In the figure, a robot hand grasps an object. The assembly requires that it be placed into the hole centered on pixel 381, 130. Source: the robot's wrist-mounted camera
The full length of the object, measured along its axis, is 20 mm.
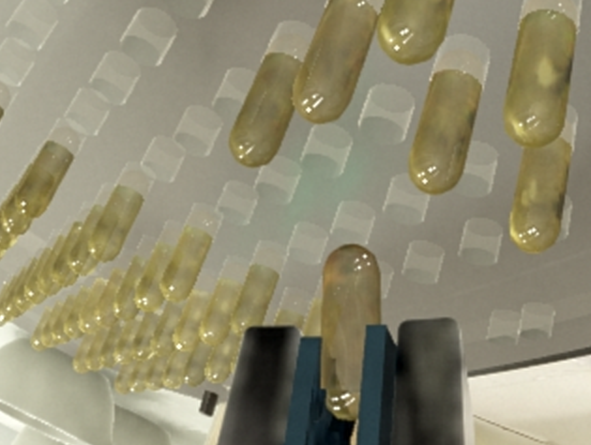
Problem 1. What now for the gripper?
Tilt the object's tail end 15° left and 3° farther from the camera, pivoting on its leading end. Move the object 1 mm left and 8 mm farther from the camera. Then slide it straight in.
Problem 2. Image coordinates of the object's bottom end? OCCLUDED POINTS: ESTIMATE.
(351, 246)
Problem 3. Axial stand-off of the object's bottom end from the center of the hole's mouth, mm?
21 mm
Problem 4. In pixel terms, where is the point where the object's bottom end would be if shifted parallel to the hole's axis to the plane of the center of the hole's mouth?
(398, 97)
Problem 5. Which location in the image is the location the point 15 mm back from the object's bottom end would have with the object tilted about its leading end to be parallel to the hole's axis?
(311, 372)
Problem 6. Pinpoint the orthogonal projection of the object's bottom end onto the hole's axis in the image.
(336, 272)
